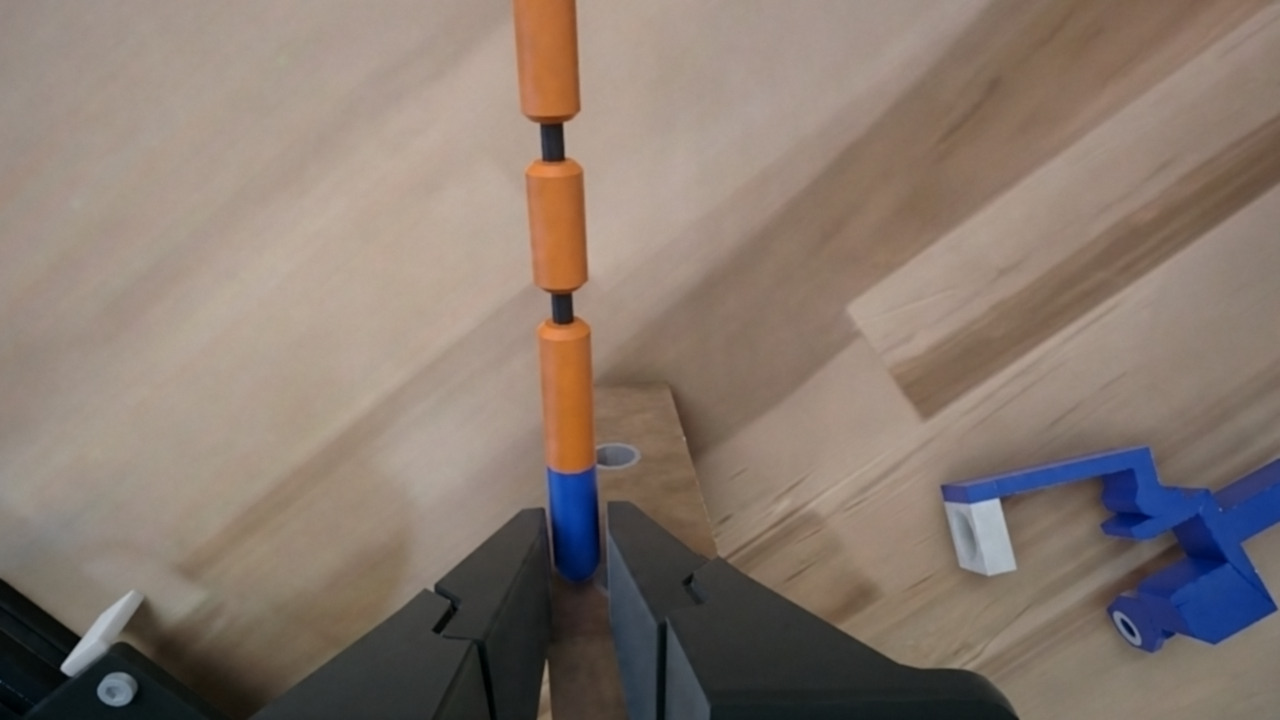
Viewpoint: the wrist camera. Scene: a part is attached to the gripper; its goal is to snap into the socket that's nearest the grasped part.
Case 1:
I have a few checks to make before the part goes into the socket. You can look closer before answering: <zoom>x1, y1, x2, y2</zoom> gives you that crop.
<zoom>430, 390, 680, 640</zoom>
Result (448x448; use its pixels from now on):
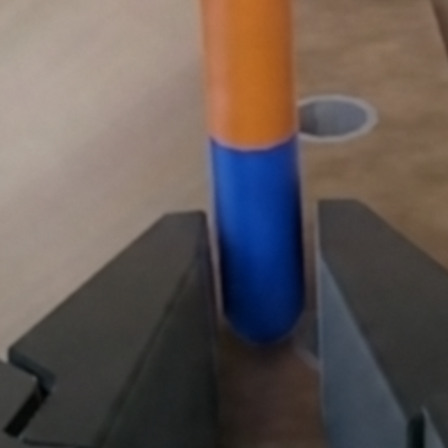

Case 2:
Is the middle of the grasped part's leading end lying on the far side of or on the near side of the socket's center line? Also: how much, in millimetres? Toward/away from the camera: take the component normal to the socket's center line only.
near side, 0.1 mm

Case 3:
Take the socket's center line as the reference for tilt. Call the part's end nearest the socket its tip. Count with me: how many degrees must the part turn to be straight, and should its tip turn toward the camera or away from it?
4 degrees, toward the camera.

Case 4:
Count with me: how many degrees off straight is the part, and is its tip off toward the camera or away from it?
4 degrees, away from the camera.

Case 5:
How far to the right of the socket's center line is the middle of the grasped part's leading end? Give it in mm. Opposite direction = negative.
-8.6

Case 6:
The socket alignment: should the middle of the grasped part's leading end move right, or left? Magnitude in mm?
right, 8.6 mm
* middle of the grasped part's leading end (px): [266, 335]
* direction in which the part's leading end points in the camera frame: [0.02, 0.90, 0.44]
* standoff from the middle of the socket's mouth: 0.8 mm
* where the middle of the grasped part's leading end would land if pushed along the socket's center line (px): [266, 342]
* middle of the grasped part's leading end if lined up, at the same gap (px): [355, 329]
